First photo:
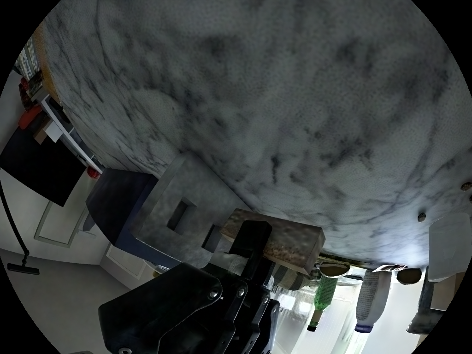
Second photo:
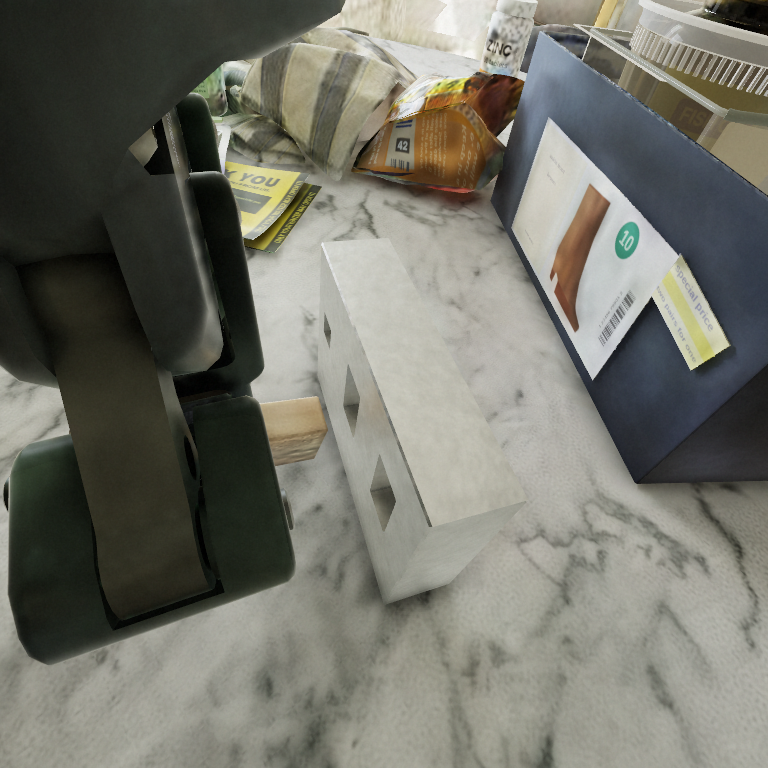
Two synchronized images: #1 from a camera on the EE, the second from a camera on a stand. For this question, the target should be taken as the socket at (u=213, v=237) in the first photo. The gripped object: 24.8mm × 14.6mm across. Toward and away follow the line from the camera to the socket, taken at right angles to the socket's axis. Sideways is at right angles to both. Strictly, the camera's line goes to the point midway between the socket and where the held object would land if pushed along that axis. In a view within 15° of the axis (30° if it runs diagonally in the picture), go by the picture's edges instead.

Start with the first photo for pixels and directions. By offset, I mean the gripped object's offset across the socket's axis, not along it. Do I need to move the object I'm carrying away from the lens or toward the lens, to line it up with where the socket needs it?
I need to move it toward the lens.
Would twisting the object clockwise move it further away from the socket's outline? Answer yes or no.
Yes
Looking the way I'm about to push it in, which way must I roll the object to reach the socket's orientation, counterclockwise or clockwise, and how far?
Counterclockwise, 7°.
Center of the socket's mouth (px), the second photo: (350, 402)
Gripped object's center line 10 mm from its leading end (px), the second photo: (290, 432)
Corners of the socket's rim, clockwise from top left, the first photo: (214, 219), (225, 227), (213, 253), (200, 247)
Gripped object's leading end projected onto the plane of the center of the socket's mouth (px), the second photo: (346, 422)
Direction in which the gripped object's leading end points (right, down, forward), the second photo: [0.89, -0.11, 0.44]
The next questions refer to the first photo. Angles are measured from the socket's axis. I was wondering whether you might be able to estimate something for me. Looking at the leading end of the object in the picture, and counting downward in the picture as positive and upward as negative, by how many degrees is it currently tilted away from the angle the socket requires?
-7°
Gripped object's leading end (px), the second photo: (316, 428)
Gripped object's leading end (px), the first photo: (232, 224)
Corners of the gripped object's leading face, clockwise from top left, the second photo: (318, 395), (329, 430), (315, 459), (306, 426)
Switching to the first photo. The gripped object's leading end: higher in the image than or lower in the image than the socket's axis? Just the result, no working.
Higher
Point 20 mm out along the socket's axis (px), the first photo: (230, 242)
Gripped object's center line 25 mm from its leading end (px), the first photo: (253, 231)
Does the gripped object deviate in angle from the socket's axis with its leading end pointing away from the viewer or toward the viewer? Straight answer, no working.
Away
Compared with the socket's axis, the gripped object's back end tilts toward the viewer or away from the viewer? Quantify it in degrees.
6 degrees toward
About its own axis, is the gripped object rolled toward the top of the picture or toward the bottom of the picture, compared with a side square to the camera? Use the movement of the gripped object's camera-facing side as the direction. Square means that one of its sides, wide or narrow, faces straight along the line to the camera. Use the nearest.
Up
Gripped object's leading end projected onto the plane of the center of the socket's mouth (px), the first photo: (222, 222)
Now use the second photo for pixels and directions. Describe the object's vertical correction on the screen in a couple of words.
Move it up
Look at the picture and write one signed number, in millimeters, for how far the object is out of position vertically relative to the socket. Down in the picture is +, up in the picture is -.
+7.1 mm
